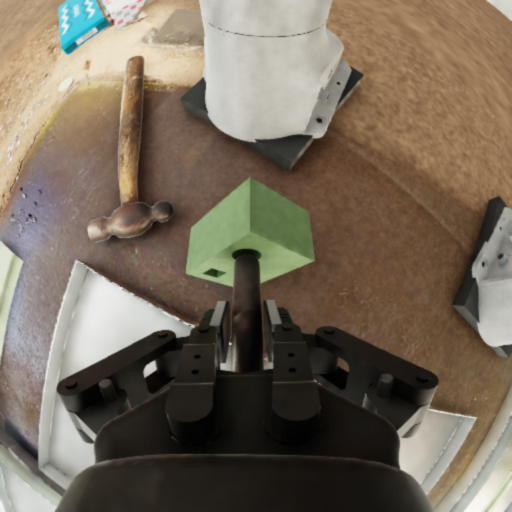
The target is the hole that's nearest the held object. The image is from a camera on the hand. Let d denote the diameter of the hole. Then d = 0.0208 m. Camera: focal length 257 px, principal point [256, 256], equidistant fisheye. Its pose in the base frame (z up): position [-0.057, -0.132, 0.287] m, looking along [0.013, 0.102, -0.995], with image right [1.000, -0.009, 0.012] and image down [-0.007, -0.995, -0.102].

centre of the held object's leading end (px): [246, 260]
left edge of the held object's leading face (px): [235, 260]
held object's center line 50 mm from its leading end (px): [246, 326]
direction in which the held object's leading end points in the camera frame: [-0.02, -0.79, 0.62]
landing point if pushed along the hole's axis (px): [246, 257]
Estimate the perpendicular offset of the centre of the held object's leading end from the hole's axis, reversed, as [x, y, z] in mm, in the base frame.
[-0.1, 1.2, 3.2]
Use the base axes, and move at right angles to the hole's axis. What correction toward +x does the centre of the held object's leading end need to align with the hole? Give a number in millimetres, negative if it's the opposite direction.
-0.1
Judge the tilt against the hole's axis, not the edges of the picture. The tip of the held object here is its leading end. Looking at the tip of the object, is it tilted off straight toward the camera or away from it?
Away
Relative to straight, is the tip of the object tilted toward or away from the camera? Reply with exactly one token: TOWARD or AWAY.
AWAY
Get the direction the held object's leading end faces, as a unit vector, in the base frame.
[-0.01, 0.85, -0.53]
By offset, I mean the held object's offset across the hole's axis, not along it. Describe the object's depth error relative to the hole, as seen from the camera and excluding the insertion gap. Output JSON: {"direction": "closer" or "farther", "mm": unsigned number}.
{"direction": "farther", "mm": 3.4}
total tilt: 12°
